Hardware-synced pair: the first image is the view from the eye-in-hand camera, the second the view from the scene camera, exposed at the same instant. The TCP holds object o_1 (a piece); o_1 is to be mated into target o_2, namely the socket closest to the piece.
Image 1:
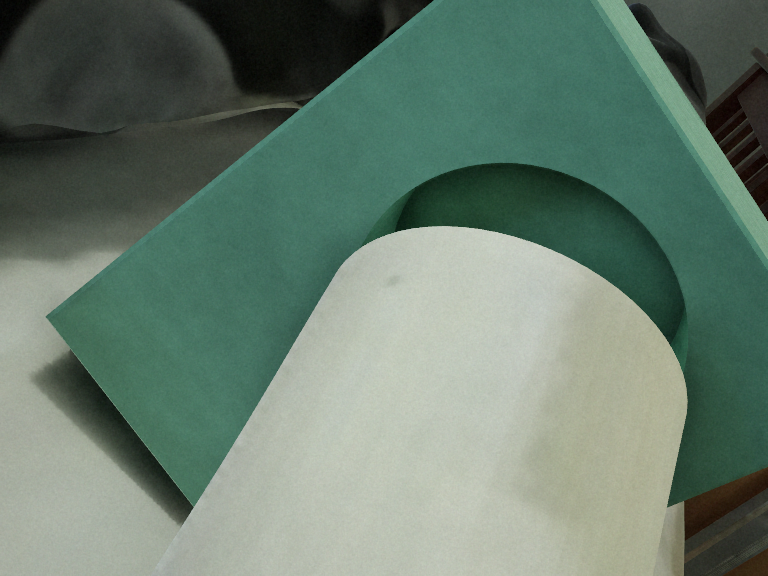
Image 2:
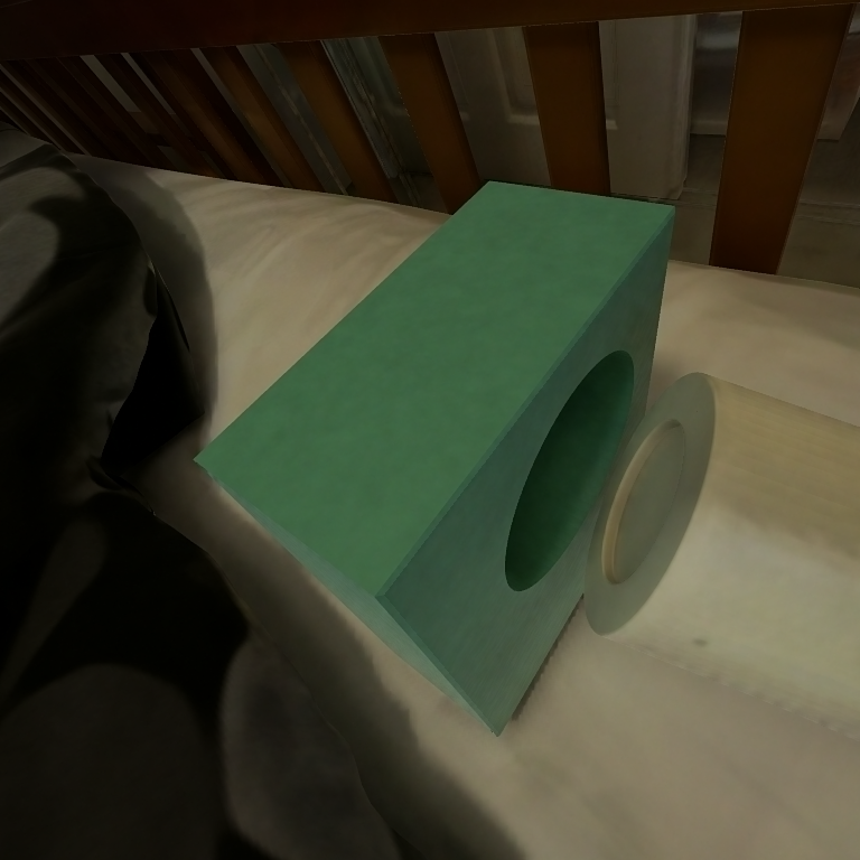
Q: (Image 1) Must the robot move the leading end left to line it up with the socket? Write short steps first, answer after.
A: Leading end at (495, 367), socket at (507, 331)
Gap along the axis ≈ 14.9 mm
Pushed straight in, it lands at (510, 332)
Its miss has a component of 3.5 px right
Scale that way ≈ 5.51 px/mm
Offset = 3.5 / 5.51 = 0.6 mm
Final answer: Yes

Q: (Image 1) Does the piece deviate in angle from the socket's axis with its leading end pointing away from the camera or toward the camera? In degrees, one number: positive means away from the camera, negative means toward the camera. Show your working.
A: If it were straight, the piece would be seen about 28° from end-on
It's seen about 53° from end-on
Its tail end leans 53 - 28 = 25° away from the camera, so its leading end points toward the camera
Final answer: -25
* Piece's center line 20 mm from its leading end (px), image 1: (455, 463)
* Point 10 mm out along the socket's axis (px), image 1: (497, 353)
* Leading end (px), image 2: (637, 499)
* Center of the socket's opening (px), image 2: (576, 475)
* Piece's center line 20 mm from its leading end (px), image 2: (724, 533)
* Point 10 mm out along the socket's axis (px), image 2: (615, 492)
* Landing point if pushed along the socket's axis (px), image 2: (577, 472)

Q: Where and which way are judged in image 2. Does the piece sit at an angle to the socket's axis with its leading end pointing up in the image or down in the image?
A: Down

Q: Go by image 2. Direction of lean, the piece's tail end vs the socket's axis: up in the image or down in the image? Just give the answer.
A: Up

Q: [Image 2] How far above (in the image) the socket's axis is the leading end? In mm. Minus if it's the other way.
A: +0.6
